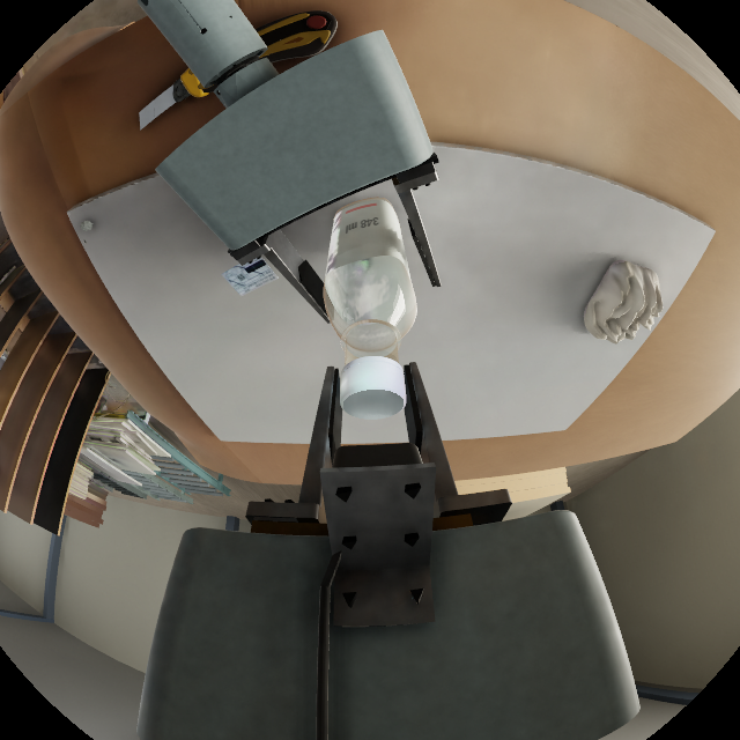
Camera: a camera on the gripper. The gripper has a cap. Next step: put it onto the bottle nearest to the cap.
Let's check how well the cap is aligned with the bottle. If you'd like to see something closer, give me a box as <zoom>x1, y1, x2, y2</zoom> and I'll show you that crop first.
<zoom>330, 320, 450, 440</zoom>
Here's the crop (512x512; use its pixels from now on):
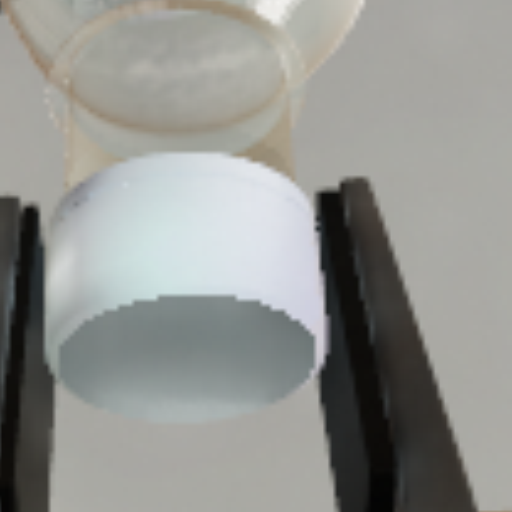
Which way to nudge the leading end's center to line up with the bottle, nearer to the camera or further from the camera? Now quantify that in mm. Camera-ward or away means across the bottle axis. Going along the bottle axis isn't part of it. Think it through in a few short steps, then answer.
Leading end at x=181, y=235, bottle at x=180, y=197
Gap along the axis ≈ 6.7 mm
Pushed straight on, it lands at x=180, y=197
Its miss has a component of 0.3 px nearer to the camera
Scale that way ≈ 4.29 px/mm
Offset = 0.3 / 4.29 = 0.1 mm
Final answer: further, 0.1 mm
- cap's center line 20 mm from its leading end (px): x=187, y=360
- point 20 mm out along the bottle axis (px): x=184, y=316
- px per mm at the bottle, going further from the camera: 4.3
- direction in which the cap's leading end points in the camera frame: [-0.03, -0.81, 0.58]
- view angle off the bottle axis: 52 deg
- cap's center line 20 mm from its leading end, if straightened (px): x=185, y=359
